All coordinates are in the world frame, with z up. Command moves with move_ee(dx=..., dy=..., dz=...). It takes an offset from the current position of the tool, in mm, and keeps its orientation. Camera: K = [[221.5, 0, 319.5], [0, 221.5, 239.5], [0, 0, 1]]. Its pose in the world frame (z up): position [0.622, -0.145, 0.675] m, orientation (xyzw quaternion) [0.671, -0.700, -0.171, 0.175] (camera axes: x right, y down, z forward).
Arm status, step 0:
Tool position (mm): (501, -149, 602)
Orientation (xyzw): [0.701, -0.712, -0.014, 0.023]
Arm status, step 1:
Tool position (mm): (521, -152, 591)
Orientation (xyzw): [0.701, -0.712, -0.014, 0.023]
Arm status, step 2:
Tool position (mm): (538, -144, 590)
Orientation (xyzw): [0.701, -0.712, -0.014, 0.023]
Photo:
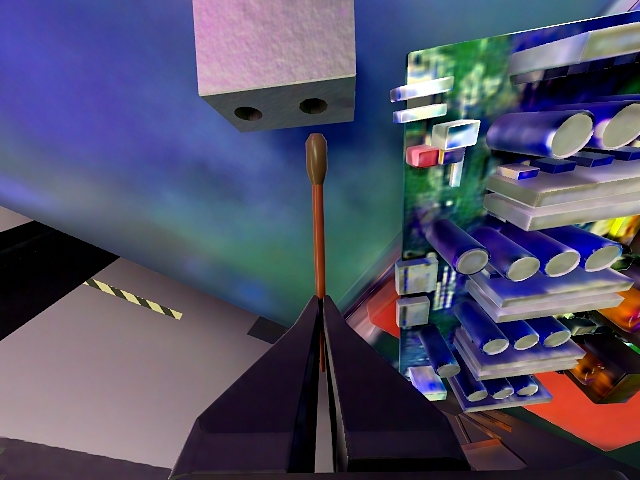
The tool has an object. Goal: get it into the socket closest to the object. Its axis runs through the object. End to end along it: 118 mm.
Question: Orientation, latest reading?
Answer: [0.701, -0.712, -0.014, 0.023]
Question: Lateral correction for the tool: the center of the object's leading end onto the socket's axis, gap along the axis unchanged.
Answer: move_ee(dx=-1, dy=1, dz=-2)
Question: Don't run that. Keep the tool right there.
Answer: move_ee(dx=0, dy=0, dz=0)
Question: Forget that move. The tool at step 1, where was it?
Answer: (521, -152, 591)
